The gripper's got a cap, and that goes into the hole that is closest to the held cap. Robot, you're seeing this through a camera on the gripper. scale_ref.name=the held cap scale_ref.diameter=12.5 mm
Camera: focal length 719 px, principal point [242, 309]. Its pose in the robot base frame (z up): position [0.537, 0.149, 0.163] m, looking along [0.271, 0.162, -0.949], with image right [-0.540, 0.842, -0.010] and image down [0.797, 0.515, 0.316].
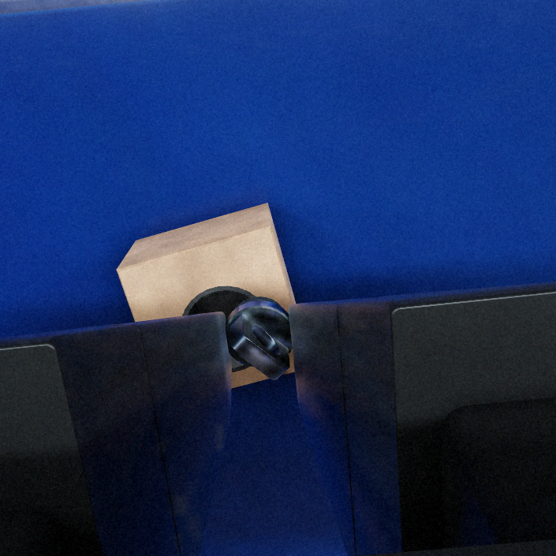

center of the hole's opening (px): [226, 330]
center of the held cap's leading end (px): [258, 320]
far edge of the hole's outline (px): [225, 368]
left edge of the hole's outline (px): [184, 328]
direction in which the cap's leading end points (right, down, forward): [0.00, -0.47, 0.88]
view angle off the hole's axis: 20.2 degrees
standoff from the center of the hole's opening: 12.8 mm
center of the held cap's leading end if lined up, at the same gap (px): [223, 353]
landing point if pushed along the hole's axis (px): [258, 299]
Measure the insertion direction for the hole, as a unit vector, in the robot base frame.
[0.00, 0.00, -1.00]
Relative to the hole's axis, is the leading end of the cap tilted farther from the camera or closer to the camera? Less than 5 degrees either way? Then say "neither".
closer
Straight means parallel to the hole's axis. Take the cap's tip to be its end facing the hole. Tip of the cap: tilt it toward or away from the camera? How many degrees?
Away, 9.7°
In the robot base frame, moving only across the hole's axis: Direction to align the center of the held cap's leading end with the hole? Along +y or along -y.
-y
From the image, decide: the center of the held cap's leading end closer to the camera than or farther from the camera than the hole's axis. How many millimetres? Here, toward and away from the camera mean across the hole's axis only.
closer, 6.8 mm
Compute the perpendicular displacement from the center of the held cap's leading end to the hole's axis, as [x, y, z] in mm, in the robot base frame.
[9.0, -1.9, 0.0]
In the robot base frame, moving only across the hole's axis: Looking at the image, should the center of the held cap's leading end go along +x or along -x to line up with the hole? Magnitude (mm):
+x, 9.0 mm
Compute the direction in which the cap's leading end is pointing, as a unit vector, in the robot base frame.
[-0.14, -0.10, -0.99]
